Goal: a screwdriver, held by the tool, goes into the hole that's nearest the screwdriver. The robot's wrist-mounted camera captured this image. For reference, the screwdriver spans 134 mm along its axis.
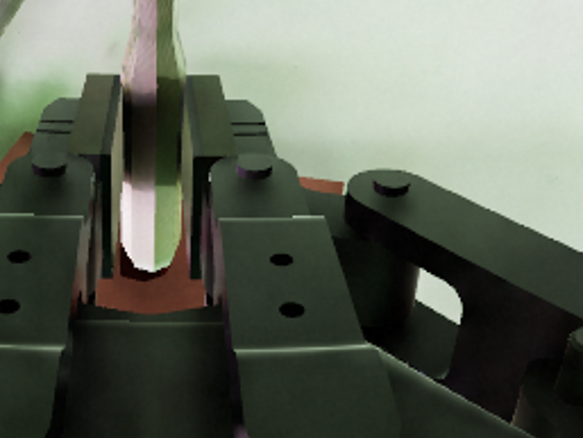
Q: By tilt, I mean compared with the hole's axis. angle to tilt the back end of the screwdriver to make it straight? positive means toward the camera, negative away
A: -8°

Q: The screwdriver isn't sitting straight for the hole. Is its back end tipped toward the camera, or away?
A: Toward

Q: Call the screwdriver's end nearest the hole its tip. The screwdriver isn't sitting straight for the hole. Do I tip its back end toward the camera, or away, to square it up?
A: Away

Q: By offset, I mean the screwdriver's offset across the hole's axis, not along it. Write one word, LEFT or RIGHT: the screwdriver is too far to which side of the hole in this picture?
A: RIGHT

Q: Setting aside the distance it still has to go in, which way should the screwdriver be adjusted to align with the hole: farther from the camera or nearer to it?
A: Farther

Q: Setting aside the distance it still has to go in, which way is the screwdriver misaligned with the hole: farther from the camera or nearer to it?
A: Nearer

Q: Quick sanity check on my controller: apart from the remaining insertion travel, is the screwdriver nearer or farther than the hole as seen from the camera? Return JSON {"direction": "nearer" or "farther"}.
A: {"direction": "nearer"}
